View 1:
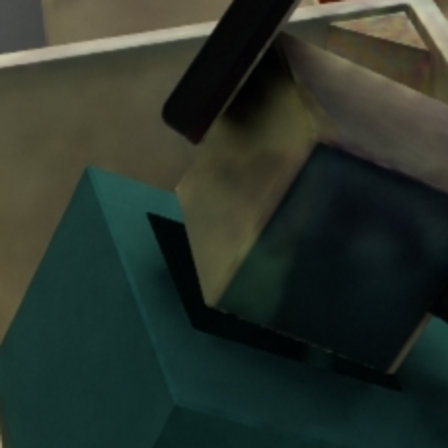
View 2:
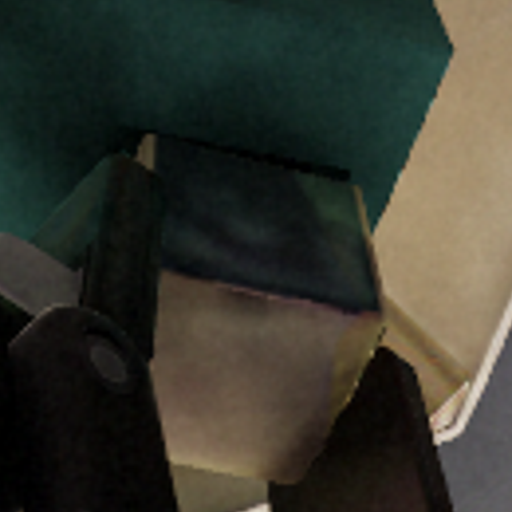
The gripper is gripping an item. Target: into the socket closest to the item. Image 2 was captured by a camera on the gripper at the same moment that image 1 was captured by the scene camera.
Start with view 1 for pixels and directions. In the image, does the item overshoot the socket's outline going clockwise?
Yes.

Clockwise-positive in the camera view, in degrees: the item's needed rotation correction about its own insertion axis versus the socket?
-2°

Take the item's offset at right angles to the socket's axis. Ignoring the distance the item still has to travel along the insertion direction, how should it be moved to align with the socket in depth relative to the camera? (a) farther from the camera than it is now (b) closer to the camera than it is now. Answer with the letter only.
a

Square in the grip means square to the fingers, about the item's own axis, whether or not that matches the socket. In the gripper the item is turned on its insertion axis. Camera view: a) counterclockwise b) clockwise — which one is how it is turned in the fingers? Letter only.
a

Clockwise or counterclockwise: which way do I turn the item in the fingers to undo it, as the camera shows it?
clockwise

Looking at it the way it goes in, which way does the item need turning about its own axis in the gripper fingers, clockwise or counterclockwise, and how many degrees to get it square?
25° clockwise

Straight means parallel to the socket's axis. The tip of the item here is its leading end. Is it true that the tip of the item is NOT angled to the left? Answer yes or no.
no

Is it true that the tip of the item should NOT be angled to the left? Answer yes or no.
yes

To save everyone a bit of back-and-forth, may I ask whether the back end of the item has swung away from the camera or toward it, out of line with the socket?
Toward

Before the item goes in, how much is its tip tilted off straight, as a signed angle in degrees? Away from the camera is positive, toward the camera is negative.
+3°
